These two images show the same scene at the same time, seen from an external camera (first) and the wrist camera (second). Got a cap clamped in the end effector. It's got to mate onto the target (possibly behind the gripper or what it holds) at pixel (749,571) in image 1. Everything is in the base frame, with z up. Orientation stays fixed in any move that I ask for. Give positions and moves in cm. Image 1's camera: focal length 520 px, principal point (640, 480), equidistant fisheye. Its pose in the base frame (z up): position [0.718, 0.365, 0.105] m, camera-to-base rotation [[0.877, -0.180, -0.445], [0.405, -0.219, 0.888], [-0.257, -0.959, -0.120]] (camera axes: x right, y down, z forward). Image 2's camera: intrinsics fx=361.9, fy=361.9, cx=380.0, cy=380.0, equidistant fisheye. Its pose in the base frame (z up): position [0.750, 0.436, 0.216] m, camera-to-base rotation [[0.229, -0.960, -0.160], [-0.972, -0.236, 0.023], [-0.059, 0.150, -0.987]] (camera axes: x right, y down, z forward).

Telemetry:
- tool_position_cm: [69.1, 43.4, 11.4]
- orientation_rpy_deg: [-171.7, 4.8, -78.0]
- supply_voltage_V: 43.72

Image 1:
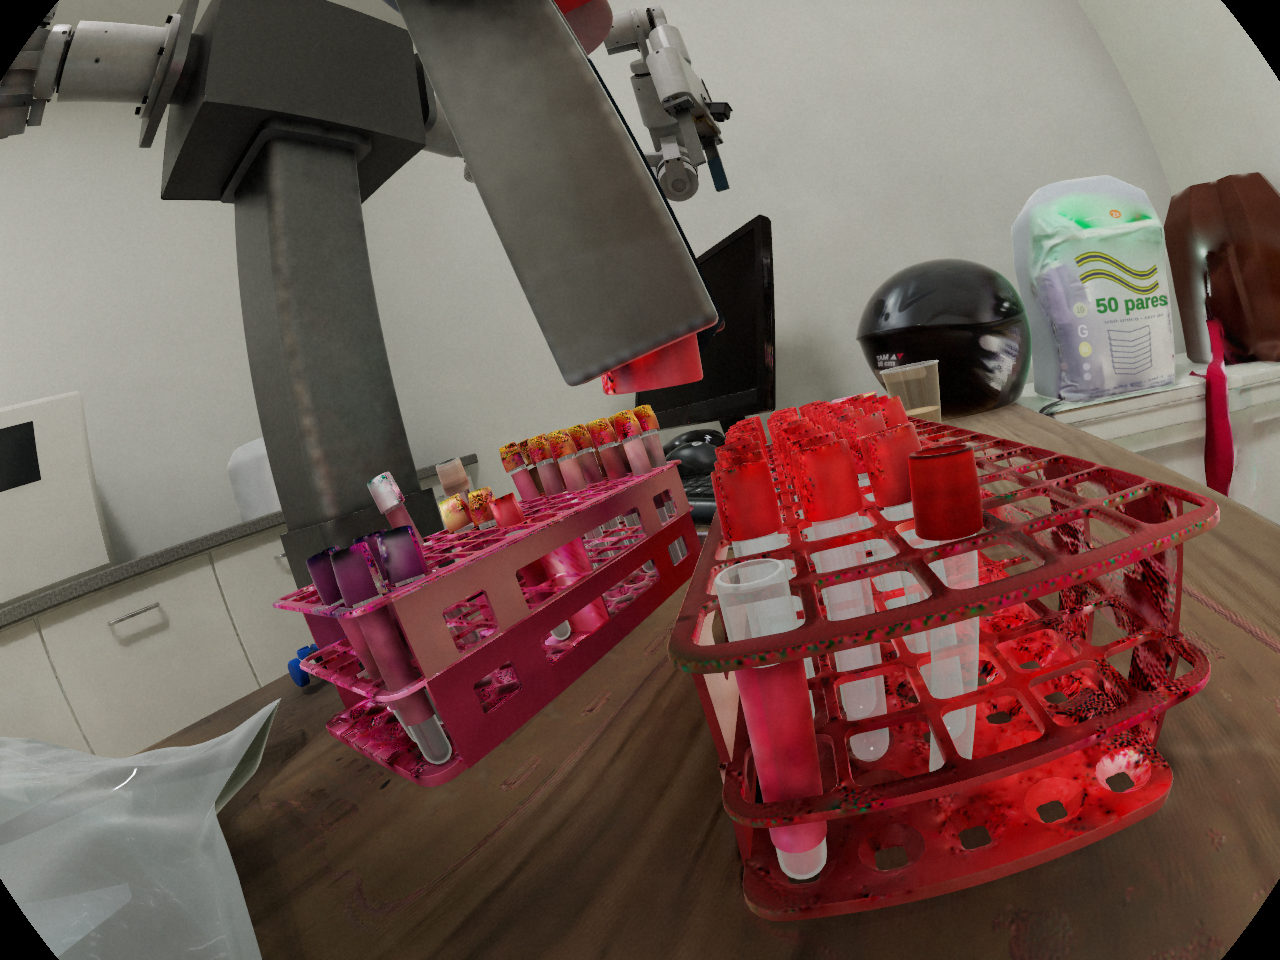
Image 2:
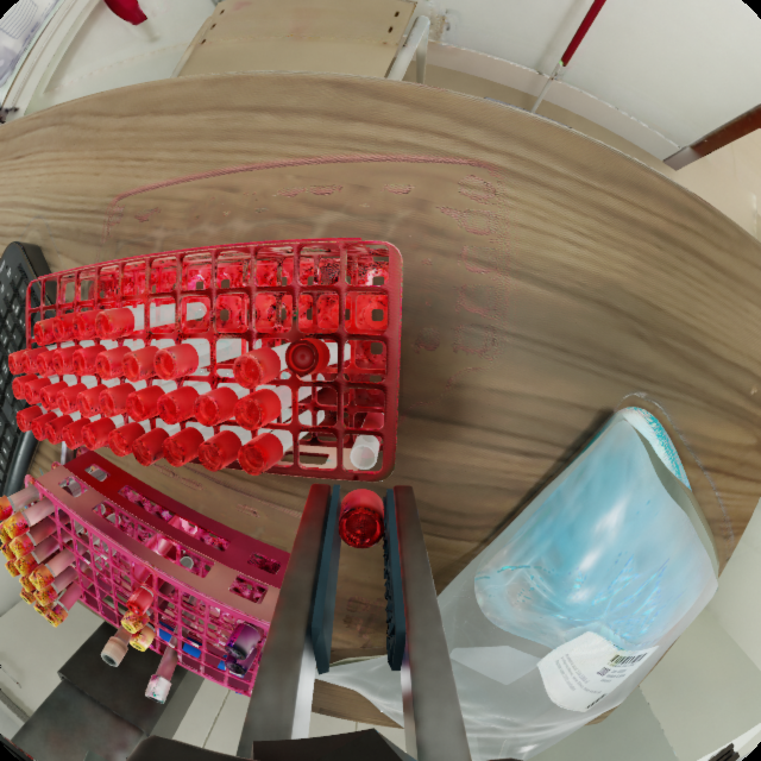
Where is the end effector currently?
[69.1, 43.4, 11.4]
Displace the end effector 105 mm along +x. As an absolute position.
[79.6, 43.4, 11.4]
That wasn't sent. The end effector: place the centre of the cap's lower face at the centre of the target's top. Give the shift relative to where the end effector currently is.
[0.6, 0.4, -3.1]
